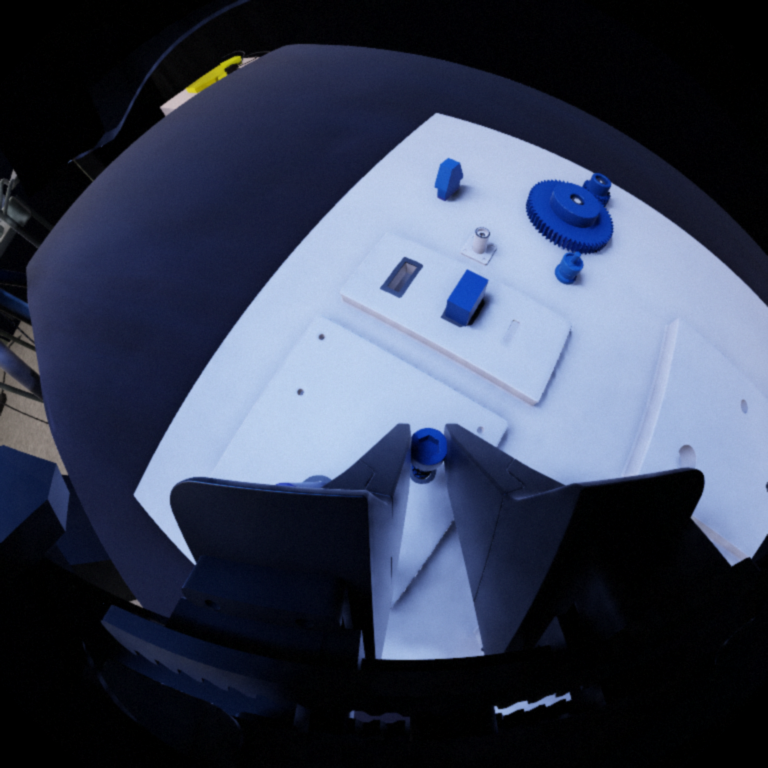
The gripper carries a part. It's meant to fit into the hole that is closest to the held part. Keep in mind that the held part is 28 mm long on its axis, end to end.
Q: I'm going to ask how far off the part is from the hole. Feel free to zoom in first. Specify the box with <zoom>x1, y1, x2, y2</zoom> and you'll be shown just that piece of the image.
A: <zoom>380, 410, 480, 510</zoom>
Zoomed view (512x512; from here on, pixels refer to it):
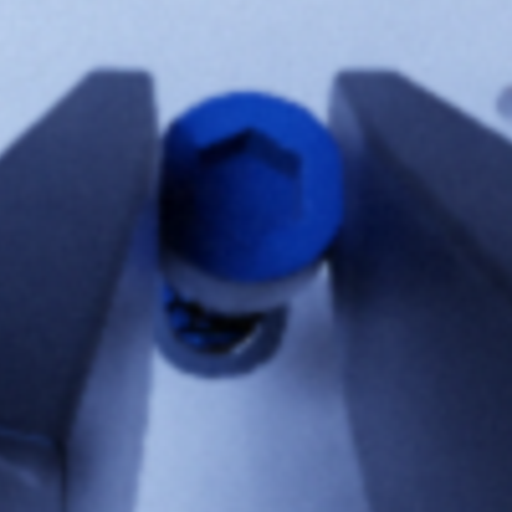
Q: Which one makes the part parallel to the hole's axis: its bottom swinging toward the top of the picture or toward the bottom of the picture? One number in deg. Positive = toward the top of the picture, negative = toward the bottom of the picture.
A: 13
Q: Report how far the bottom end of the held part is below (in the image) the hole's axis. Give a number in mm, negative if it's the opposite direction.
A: 0
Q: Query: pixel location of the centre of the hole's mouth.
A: (214, 305)
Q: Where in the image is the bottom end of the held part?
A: (215, 299)
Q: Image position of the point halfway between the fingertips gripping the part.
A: (221, 145)
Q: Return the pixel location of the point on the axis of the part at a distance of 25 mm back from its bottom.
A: (244, 200)
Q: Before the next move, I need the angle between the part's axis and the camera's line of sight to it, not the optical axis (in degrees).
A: 15°
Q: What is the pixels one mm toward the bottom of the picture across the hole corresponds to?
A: 11.4
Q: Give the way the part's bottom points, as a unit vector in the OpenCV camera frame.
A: [0.03, 0.48, 0.88]
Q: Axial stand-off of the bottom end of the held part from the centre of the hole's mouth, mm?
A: Hard to tell when looking along the axis: roughly 12 to 28 mm. A look from the side would help.
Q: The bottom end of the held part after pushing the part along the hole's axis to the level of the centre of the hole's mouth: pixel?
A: (213, 304)
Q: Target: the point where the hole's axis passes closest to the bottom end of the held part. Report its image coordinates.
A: (217, 299)
